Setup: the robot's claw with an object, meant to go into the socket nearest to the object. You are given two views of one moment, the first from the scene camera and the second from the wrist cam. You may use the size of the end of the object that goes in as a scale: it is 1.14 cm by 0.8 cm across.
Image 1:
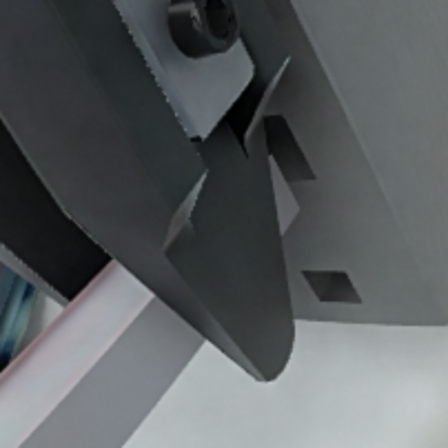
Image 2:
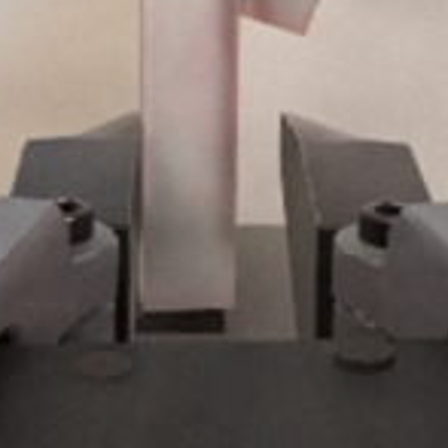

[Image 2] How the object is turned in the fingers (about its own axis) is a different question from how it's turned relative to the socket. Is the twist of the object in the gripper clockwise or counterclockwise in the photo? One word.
counterclockwise

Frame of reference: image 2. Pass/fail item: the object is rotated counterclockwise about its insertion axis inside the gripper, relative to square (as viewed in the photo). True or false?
True

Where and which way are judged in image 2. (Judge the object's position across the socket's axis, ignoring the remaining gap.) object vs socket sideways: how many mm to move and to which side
2 mm, left

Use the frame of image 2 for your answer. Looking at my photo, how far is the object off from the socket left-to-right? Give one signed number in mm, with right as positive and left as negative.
+2 mm

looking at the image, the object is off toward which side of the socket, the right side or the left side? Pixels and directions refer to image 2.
the right side

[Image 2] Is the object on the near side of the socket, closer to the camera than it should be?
No

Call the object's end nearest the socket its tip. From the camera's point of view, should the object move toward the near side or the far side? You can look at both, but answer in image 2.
Toward the near side.

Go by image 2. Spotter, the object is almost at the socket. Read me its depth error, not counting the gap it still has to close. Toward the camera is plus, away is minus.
-4 mm

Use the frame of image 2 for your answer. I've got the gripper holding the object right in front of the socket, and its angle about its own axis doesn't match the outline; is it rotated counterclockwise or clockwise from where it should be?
It's rotated 4° counterclockwise from where it should be.

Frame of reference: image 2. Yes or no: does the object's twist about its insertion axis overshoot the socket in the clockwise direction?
No

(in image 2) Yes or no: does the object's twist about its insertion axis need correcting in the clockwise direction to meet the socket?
Yes

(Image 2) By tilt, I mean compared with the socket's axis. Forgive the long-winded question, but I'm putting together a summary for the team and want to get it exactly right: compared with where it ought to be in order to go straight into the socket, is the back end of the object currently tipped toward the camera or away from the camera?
Toward

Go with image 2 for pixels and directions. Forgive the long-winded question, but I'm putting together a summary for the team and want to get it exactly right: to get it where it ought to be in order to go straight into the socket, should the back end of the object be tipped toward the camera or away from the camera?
Away
